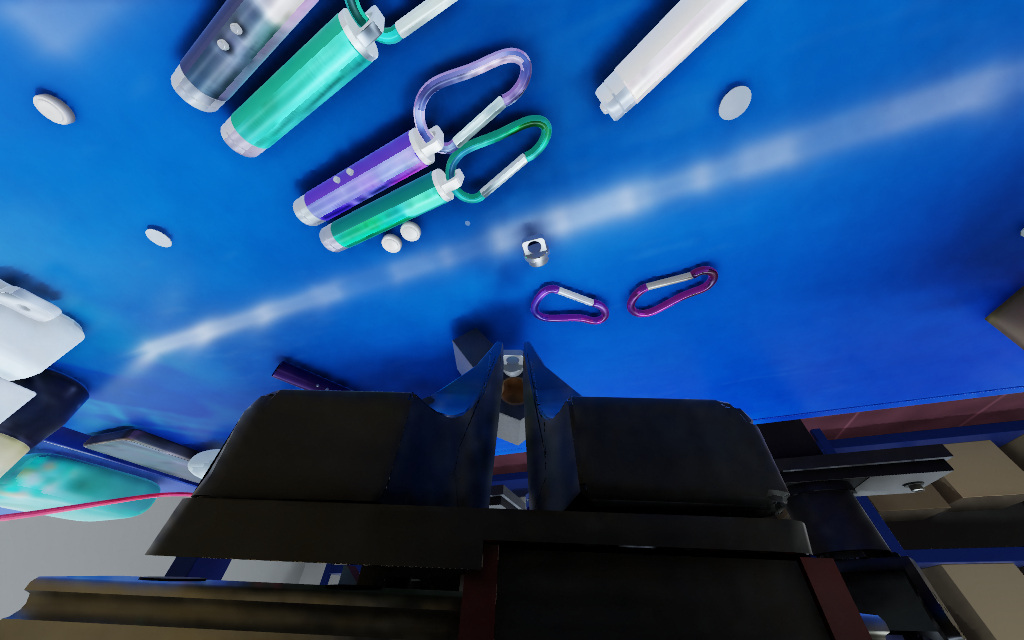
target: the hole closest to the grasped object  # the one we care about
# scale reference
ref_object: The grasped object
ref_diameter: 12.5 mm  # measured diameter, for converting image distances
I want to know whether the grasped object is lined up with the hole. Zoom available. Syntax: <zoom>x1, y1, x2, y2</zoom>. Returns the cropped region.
<zoom>460, 330, 560, 430</zoom>
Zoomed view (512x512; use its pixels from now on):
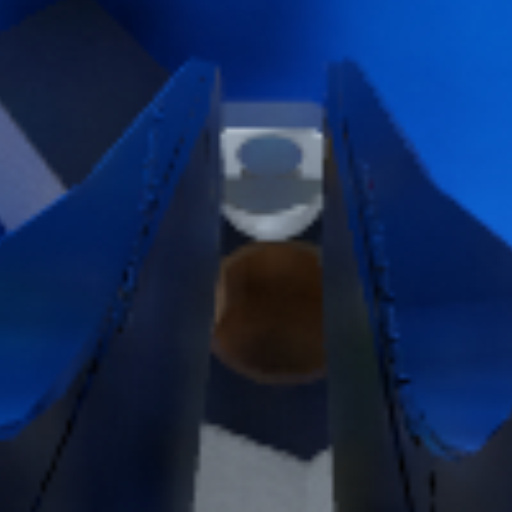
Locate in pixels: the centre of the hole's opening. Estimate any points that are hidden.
[282, 309]
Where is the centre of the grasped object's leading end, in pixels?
[271, 200]
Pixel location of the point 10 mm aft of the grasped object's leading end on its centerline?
[270, 138]
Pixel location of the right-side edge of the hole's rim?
[355, 313]
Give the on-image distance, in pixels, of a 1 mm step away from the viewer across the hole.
8.4
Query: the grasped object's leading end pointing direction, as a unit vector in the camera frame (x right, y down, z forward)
[0.01, 0.71, 0.71]
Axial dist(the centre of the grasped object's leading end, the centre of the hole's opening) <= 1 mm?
No
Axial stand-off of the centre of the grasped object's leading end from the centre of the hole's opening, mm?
13 mm
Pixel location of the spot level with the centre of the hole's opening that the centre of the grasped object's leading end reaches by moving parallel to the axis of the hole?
[267, 274]
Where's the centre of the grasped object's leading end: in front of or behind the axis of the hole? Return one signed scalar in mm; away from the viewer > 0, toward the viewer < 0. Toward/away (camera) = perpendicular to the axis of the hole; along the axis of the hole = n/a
4
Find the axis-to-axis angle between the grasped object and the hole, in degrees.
2 degrees
